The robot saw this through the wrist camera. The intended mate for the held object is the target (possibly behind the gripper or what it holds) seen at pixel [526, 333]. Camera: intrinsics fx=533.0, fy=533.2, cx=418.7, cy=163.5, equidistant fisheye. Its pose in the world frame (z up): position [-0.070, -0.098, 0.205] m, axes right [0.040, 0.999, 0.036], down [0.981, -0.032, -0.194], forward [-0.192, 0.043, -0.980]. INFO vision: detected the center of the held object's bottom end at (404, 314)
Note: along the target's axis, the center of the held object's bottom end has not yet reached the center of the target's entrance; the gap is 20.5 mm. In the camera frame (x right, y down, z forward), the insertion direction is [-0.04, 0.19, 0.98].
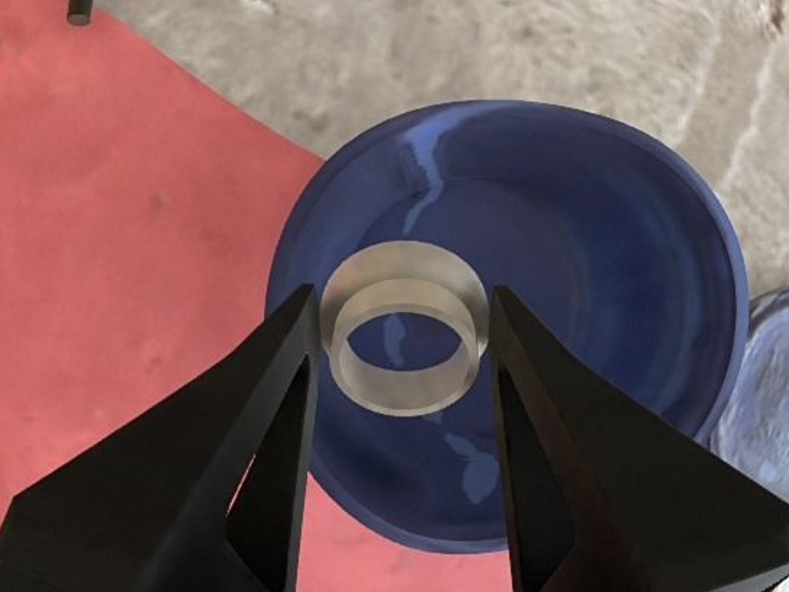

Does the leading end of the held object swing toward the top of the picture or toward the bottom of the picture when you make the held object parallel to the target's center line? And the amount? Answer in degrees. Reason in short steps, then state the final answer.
Leading end at (404, 314)
10 mm back along its center line: (404, 340)
If it were straight, that would be at (404, 318)
The difference has a component of 23.0 px toward the bottom of the picture
At about 4.65 px/mm, that's 23.0 / 4.65 = 4.9 mm
Its back end leans asin(4.9 / 10) = 29° that way, so its leading end points toward the top of the picture
Final answer: 29° down

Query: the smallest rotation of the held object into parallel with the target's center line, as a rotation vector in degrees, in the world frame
[-2, -30, 0]

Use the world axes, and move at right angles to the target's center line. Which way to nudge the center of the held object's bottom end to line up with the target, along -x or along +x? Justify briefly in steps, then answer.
Move right ≈ 33.3 mm, along [0.04, 1.00, 0.00]
Move toward the bottom of the picture ≈ 7.6 mm, along [1.00, -0.04, 0.00]
x: 33.3 × 0.04 + 7.6 × 1.0 = 8.9 mm
Final answer: +x

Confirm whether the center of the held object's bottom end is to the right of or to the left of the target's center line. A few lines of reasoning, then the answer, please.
Leading end at (404, 314), target at (526, 333)
Gap along the axis ≈ 20.5 mm
Pushed straight in, it lands at (403, 307)
Its miss has a component of 123.7 px left
Scale that way ≈ 3.71 px/mm
Offset = 123.7 / 3.71 = 33.3 mm
Final answer: Left

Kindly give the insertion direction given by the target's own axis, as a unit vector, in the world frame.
[0.00, 0.00, -1.00]

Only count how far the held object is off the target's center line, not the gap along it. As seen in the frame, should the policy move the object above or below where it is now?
Below

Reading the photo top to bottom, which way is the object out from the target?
Toward the top

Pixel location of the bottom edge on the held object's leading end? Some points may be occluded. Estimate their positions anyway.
(404, 376)

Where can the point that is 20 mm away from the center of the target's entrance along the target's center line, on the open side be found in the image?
(546, 342)

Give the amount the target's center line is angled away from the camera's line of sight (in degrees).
15

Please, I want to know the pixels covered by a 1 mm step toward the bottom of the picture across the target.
3.6

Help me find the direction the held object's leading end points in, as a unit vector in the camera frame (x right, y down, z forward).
[-0.02, -0.32, 0.95]
